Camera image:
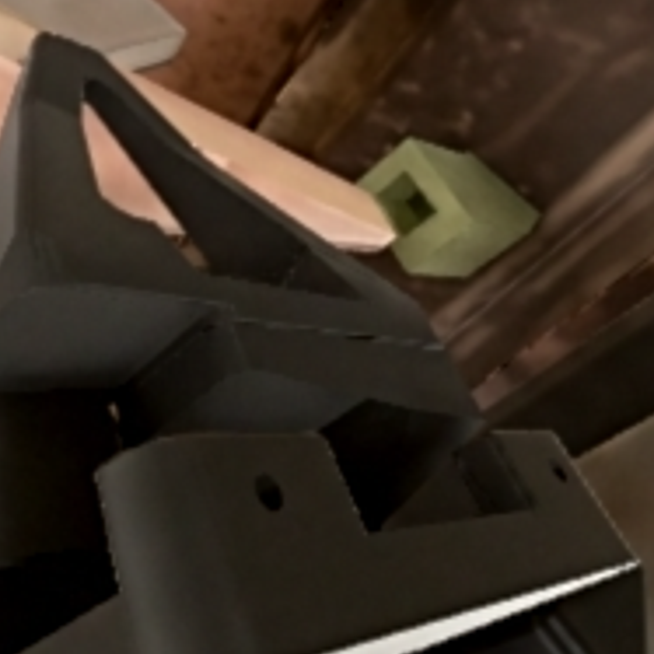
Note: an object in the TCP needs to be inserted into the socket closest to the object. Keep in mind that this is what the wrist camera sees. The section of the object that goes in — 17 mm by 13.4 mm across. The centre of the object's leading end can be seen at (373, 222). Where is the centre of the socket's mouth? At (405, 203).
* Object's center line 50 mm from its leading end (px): (269, 195)
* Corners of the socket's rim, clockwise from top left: (374, 195), (405, 169), (437, 212), (404, 237)
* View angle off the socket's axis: 29°
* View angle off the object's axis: 34°
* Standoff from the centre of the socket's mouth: 17.2 mm
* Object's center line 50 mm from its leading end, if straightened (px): (275, 207)
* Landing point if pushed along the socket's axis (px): (400, 226)
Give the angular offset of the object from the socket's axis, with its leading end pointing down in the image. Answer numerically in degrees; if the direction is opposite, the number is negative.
3
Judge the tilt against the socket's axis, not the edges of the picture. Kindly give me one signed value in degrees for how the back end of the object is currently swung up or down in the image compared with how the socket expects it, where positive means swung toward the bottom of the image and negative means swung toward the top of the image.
-3°
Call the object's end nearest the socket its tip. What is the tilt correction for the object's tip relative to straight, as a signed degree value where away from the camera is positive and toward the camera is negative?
+3°
